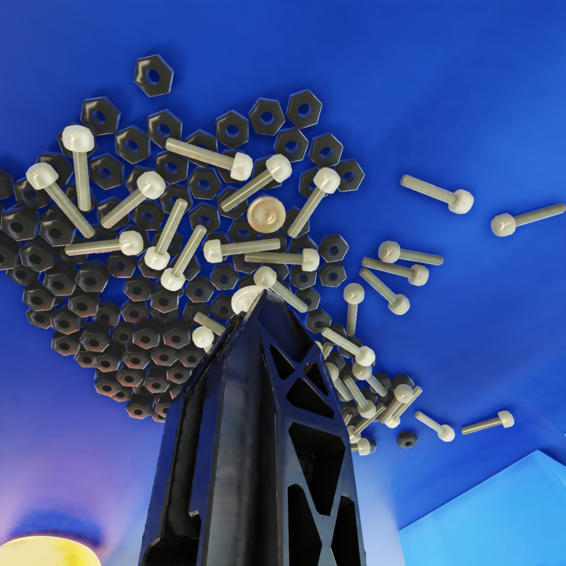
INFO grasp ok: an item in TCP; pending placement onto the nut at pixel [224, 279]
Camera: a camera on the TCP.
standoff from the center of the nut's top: 10 mm
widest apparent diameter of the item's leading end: 43 px
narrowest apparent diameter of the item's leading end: 27 px
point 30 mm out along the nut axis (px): [217, 351]
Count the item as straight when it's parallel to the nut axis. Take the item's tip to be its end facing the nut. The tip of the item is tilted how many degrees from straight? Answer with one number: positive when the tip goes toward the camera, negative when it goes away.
+14°
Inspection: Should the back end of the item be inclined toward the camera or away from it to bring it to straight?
The back end should be inclined 14° toward the camera.
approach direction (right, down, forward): [-0.07, -0.55, 0.83]
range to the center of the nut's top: 11.8 cm
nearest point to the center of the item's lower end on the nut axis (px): [222, 300]
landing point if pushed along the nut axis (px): [252, 279]
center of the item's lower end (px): [253, 299]
